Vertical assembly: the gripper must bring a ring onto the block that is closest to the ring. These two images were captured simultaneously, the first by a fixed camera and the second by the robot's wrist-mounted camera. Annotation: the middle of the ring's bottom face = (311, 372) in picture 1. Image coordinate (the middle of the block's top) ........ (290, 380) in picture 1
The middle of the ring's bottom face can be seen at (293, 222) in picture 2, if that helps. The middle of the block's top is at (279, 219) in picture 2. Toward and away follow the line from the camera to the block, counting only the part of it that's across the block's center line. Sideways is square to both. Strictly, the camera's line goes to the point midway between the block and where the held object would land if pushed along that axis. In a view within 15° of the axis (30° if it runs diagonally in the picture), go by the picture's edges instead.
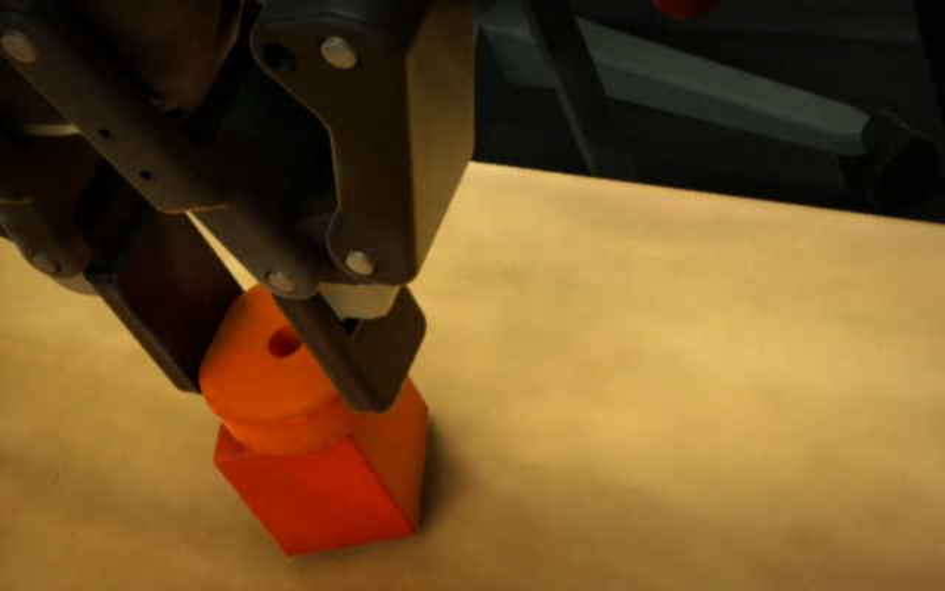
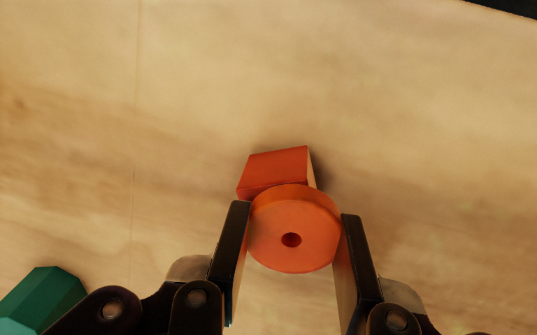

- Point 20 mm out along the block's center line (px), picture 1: (243, 310)
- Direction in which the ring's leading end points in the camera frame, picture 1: [0.36, 0.60, 0.72]
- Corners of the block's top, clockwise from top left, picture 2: (234, 190), (306, 177), (322, 247), (256, 255)
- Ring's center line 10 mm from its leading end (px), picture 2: (292, 240)
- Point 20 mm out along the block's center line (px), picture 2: (275, 254)
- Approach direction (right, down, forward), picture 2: [0.11, -0.45, 0.89]
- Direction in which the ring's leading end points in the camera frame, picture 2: [0.09, -0.52, 0.85]
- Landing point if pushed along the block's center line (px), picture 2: (293, 219)
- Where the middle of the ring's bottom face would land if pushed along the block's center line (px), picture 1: (315, 378)

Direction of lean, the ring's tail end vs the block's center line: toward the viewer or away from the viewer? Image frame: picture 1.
Toward

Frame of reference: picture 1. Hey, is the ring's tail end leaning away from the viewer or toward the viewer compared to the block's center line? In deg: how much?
Toward, 4 deg

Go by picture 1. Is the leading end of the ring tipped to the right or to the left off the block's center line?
Right

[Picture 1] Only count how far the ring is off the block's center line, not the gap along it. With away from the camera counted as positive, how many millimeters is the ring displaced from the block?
-3.6 mm

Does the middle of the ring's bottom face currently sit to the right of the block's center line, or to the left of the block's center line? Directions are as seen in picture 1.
Right
